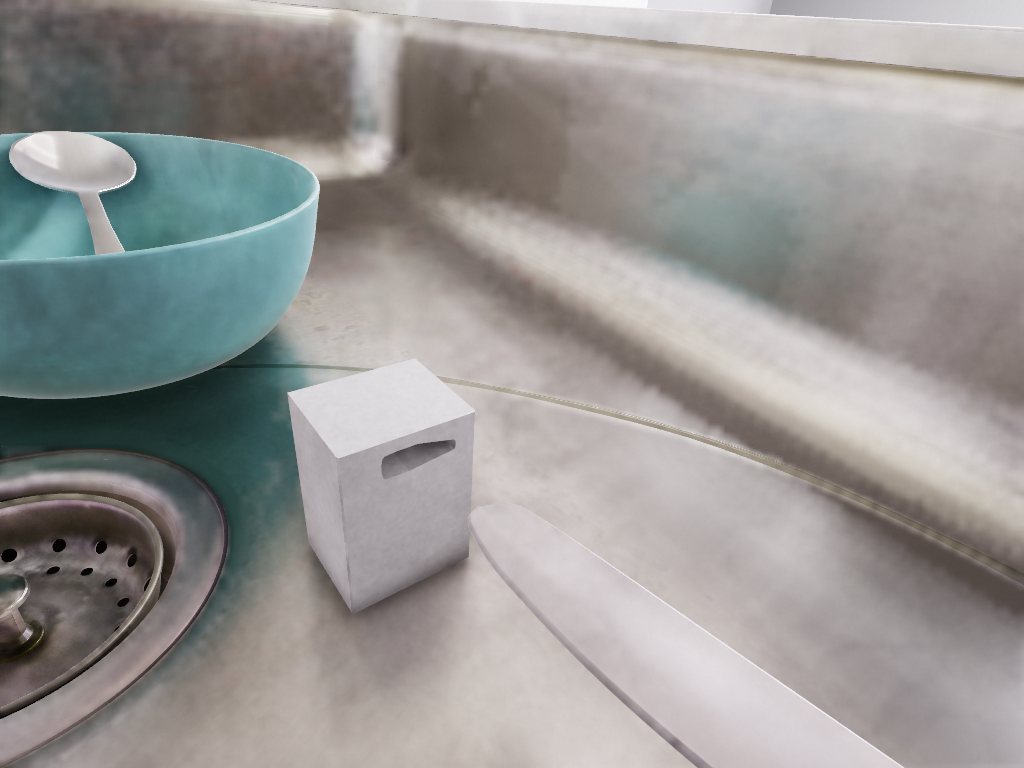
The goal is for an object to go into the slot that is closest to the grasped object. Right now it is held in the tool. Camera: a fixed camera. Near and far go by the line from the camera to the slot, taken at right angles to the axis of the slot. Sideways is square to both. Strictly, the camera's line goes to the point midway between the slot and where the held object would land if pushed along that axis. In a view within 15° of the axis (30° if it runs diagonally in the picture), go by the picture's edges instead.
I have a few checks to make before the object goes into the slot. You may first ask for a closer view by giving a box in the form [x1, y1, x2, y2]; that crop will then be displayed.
[340, 360, 680, 700]
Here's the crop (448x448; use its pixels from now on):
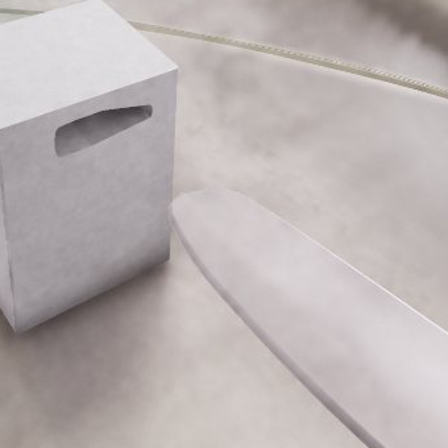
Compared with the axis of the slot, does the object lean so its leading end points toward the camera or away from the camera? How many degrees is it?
8.8° away
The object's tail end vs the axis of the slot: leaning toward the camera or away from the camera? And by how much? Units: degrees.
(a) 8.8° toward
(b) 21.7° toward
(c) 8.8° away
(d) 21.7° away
a
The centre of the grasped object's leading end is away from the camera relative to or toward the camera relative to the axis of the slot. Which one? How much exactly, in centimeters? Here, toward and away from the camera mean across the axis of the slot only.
0.18 cm toward
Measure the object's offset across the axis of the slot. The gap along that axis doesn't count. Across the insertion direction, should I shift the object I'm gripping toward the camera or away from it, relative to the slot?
I should shift it away from the camera.
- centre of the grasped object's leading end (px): (183, 194)
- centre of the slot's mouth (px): (105, 125)
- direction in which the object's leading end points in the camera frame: [-0.61, -0.28, 0.75]
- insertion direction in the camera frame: [-0.59, -0.45, 0.67]
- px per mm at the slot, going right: 5.7
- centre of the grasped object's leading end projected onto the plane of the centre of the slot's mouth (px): (107, 114)
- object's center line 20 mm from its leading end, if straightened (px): (262, 277)
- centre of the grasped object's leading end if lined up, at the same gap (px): (181, 206)
